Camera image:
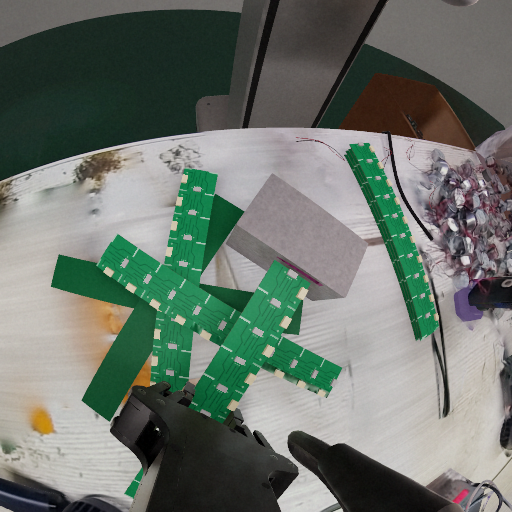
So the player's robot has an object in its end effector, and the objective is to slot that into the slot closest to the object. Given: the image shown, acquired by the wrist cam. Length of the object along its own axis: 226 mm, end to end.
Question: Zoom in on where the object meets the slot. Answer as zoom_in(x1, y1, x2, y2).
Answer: zoom_in(150, 240, 360, 450)
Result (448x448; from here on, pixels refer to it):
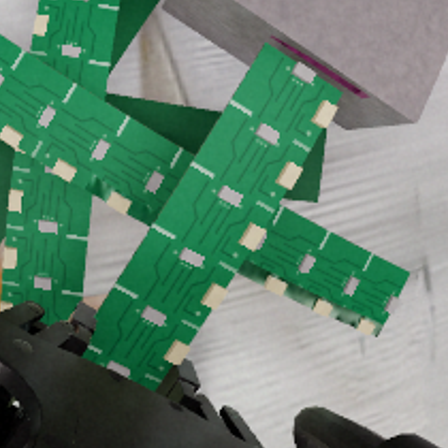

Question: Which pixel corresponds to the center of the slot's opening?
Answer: (320, 66)

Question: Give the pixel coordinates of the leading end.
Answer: (305, 67)

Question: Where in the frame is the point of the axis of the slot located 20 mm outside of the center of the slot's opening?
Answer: (291, 119)

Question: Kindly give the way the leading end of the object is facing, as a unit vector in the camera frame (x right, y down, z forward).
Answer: [0.52, -0.82, 0.23]

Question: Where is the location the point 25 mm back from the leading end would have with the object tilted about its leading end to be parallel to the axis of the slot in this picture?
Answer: (268, 134)

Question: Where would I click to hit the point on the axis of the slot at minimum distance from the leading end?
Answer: (316, 73)

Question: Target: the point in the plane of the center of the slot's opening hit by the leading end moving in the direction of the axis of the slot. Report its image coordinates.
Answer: (309, 60)

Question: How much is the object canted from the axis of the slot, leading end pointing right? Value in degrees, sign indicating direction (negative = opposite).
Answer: +1

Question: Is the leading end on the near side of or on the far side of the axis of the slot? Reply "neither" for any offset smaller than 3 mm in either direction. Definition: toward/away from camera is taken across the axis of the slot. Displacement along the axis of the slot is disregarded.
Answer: neither

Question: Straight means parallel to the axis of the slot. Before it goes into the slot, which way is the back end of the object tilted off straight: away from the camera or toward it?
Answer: The back end is tilted 4° away from the camera.

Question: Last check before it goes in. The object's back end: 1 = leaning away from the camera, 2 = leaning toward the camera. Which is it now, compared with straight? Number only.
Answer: 1

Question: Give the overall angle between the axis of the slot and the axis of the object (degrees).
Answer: 4
